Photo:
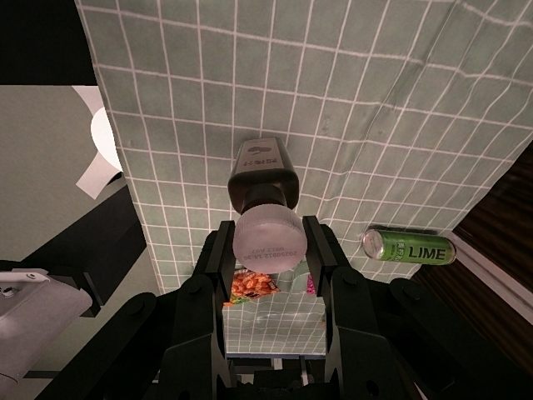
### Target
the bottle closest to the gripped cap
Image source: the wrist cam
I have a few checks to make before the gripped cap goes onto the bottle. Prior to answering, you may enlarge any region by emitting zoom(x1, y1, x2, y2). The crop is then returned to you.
zoom(210, 180, 310, 280)
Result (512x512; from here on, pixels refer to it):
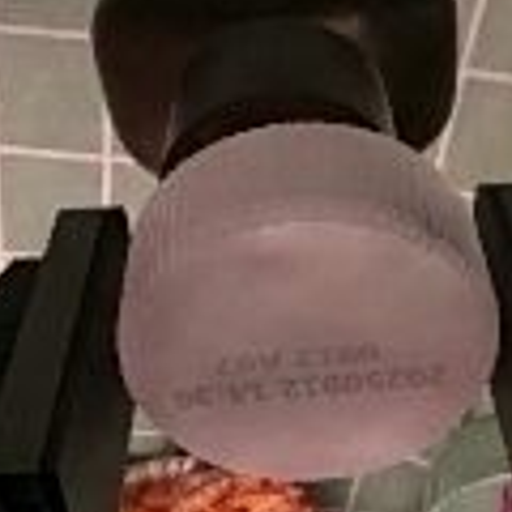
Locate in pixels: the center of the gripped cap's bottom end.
(304, 264)
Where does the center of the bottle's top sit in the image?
(282, 197)
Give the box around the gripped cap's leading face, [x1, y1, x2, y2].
[130, 119, 477, 383]
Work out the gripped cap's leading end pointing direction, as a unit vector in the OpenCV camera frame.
[-0.02, -0.53, 0.85]
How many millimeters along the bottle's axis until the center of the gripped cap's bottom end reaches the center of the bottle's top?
19 mm
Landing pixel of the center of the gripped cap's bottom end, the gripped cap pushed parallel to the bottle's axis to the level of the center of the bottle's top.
(299, 172)
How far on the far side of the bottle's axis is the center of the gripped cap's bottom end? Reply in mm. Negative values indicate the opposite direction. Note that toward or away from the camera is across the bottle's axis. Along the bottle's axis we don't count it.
-4
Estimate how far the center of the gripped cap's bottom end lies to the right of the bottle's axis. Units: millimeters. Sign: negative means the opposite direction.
2
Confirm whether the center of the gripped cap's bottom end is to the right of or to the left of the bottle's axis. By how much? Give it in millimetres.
2 mm right
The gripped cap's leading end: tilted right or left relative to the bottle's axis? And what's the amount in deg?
0°
